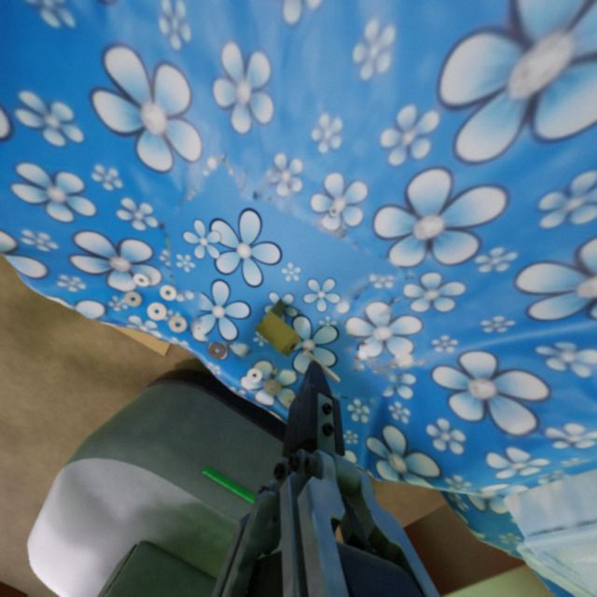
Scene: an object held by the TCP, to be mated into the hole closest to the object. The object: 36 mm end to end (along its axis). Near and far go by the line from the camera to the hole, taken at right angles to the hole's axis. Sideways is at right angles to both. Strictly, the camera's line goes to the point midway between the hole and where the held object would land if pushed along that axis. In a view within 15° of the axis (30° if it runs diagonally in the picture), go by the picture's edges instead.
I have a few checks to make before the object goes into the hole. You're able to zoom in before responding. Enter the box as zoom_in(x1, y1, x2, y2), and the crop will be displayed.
zoom_in(250, 290, 350, 390)
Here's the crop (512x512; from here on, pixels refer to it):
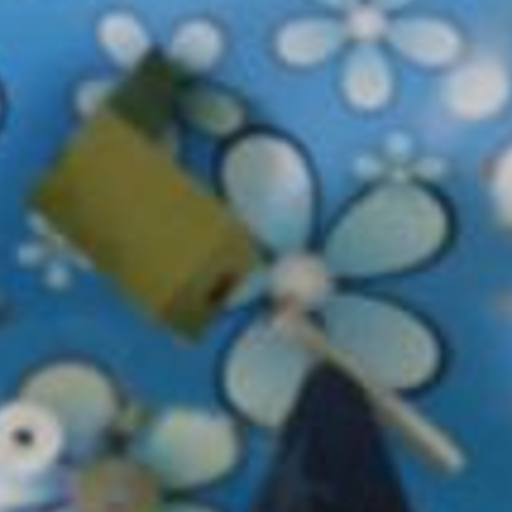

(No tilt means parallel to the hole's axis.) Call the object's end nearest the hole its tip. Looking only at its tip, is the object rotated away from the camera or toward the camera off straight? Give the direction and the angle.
Toward the camera, 16°

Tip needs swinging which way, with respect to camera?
Away from the camera.

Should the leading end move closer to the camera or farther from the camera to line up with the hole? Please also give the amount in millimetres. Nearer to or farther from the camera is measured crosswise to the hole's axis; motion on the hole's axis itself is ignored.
Unclear from this view: probably between 11.0 mm closer and 0.0 mm. A closer look or another angle would help.
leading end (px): [272, 307]
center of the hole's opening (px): [225, 282]
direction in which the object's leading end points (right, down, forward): [-0.77, -0.62, 0.16]

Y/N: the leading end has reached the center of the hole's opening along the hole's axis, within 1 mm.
no
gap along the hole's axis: 7.3 mm
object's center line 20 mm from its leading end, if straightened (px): [375, 395]
